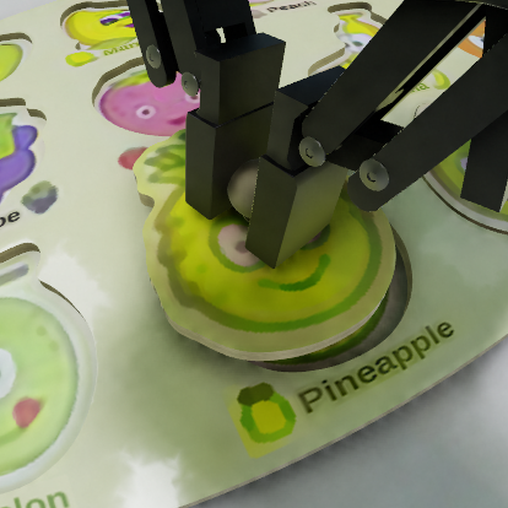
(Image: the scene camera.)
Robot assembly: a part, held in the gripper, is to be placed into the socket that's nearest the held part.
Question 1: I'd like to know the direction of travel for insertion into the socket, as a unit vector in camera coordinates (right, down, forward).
[0.06, 0.60, 0.80]

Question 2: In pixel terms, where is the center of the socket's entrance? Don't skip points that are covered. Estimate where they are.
[283, 237]

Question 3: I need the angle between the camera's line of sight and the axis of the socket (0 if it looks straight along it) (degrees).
37 degrees

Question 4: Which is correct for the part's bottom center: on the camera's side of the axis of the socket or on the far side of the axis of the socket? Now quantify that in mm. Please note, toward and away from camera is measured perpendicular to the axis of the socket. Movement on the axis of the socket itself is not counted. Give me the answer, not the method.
Camera's side, 1.7 mm

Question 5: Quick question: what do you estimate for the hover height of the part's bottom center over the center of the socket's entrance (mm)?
7.2 mm

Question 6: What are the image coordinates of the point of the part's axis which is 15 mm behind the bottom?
[254, 169]

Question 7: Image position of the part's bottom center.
[253, 221]

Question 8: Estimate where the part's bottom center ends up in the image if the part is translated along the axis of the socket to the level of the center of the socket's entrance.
[253, 241]
